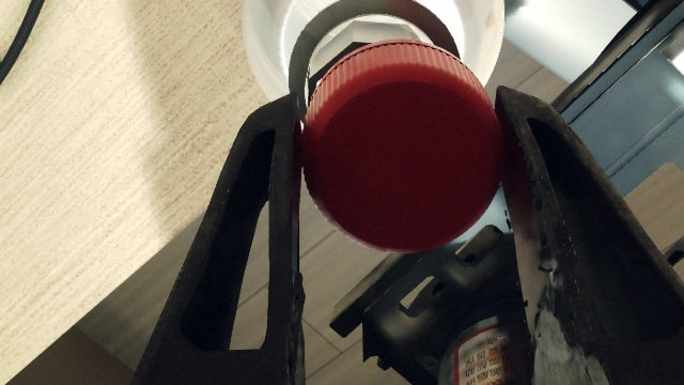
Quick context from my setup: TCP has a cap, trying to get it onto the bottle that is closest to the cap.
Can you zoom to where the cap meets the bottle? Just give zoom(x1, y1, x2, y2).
zoom(230, 0, 580, 350)
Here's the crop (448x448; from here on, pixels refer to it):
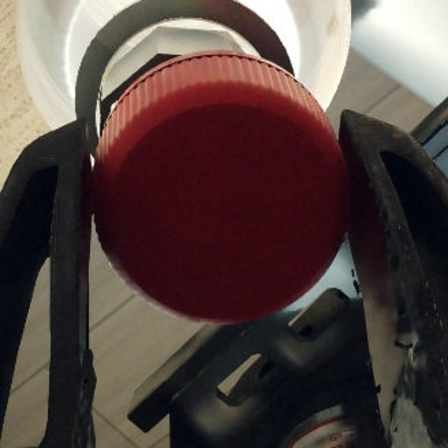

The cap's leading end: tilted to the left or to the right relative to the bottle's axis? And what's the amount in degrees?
left, 1°

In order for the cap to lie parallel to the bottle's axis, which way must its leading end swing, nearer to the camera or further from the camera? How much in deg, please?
nearer, 4°

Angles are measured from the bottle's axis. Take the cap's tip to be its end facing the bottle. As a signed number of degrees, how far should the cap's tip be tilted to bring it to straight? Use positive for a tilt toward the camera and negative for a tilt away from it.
+4°

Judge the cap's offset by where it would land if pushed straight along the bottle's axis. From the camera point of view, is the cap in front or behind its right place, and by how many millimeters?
Behind, 1 mm

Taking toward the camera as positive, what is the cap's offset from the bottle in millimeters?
-1 mm

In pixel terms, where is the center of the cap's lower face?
(214, 168)

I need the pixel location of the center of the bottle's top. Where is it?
(187, 141)

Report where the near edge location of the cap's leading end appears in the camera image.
(206, 49)

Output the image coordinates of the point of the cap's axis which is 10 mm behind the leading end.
(219, 195)

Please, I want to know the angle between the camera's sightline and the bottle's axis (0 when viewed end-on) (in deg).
21°

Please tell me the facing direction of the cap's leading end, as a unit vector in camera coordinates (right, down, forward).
[0.01, -0.39, 0.92]

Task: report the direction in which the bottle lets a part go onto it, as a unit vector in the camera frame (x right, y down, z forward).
[0.02, -0.46, 0.89]

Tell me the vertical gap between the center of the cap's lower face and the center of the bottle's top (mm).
7 mm

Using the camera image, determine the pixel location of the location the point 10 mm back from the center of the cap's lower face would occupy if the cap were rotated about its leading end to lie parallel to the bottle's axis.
(218, 201)

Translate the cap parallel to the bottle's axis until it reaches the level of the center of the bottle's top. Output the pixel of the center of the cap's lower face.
(212, 149)
